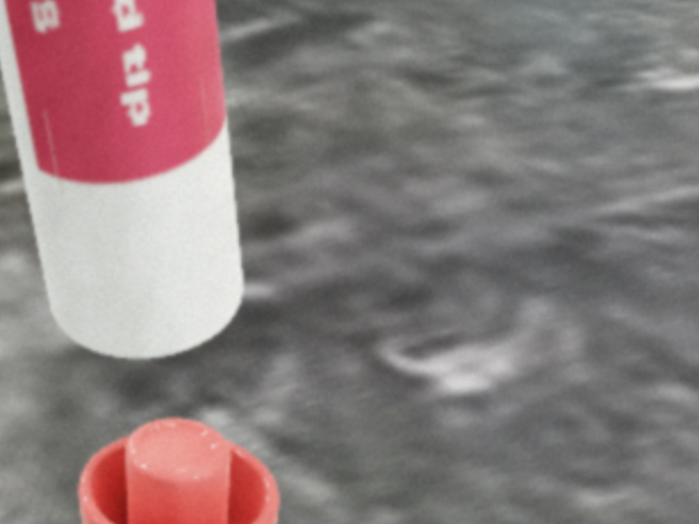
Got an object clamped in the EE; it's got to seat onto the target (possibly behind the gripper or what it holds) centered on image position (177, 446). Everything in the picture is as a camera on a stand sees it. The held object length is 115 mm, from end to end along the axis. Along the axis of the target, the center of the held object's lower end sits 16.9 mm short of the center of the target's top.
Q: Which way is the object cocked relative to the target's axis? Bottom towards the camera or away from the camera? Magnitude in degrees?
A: away, 10°
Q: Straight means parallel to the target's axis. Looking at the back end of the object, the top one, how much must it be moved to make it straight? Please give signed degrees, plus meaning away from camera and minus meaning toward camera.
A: +10°
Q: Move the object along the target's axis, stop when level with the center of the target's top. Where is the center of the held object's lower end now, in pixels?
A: (147, 452)
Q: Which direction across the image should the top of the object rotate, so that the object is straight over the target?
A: Right
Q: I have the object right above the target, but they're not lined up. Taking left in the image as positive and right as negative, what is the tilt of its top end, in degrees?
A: 6°
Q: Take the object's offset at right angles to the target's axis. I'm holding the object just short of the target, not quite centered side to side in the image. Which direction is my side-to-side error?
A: Leftward.
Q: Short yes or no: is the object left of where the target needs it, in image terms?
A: Yes
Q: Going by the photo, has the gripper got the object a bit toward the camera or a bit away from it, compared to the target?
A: A bit toward the camera, 1 mm.
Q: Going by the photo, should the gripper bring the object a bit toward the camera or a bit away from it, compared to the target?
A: A bit away from the camera, 1 mm.
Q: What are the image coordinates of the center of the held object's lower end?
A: (145, 296)
